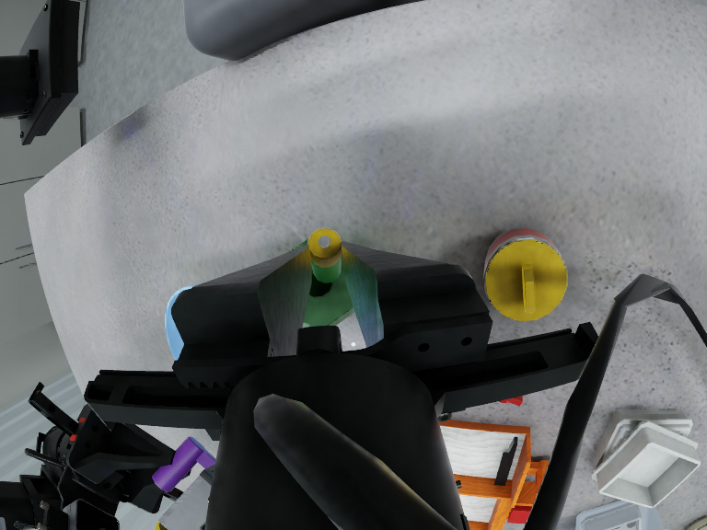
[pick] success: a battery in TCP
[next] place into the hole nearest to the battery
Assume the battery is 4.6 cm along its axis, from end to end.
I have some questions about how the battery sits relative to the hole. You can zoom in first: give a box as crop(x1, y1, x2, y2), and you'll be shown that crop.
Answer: crop(260, 230, 370, 340)
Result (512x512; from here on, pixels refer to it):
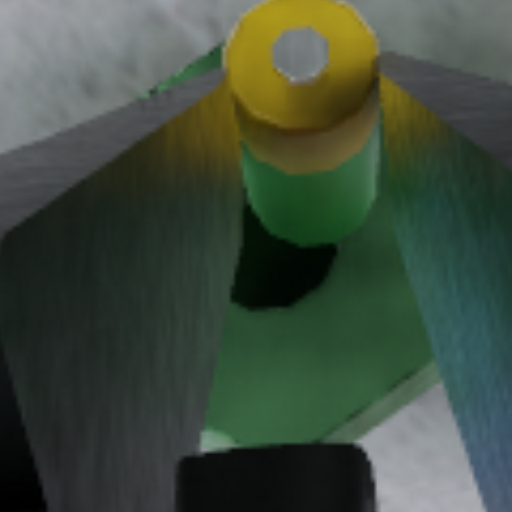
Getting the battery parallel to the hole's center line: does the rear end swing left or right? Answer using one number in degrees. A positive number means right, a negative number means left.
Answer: 0
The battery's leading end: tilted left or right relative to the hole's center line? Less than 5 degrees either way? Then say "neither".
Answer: neither
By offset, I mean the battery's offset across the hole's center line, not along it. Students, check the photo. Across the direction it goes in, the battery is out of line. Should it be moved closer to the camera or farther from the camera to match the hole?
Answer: Closer
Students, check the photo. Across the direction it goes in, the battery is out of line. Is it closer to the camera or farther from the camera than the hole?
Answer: Farther
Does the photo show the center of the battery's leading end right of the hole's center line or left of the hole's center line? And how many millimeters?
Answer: right, 7 mm
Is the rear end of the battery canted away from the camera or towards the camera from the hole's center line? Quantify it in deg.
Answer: away, 1 degree
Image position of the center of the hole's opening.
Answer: (264, 237)
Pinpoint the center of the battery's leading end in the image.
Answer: (312, 187)
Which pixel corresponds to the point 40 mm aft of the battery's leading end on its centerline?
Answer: (302, 74)
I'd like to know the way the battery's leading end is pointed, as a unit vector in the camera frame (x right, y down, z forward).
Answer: [-0.05, 0.32, 0.95]
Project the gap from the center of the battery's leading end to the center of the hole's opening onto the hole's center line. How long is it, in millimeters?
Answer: 2 mm
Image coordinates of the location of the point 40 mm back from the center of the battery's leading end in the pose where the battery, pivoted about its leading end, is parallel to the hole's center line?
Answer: (303, 78)
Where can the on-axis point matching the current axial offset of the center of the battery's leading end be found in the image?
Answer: (263, 232)
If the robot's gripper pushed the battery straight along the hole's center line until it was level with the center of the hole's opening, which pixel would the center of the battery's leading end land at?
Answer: (312, 191)
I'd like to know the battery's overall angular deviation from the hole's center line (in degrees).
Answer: 1 degree
